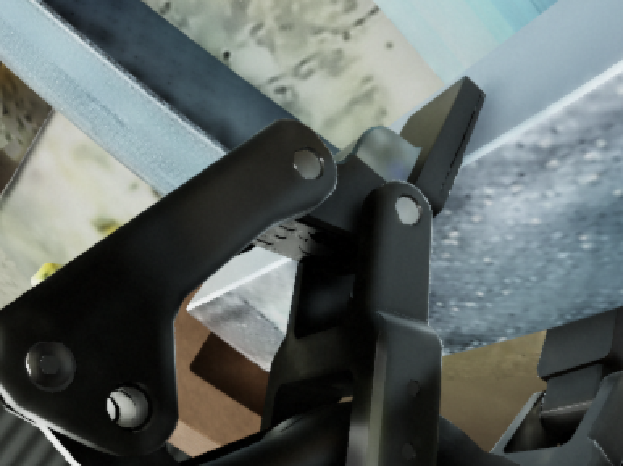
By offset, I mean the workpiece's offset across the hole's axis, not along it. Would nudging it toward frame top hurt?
Yes
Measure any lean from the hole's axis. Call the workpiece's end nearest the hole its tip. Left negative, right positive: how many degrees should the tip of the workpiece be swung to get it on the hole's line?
3°
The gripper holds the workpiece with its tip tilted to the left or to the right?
The tip is tilted to the left.
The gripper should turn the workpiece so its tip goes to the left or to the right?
So the tip goes to the right.
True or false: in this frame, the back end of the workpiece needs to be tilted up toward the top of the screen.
True
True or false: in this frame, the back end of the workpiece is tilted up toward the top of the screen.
False
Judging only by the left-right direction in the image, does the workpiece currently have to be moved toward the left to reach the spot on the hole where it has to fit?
No
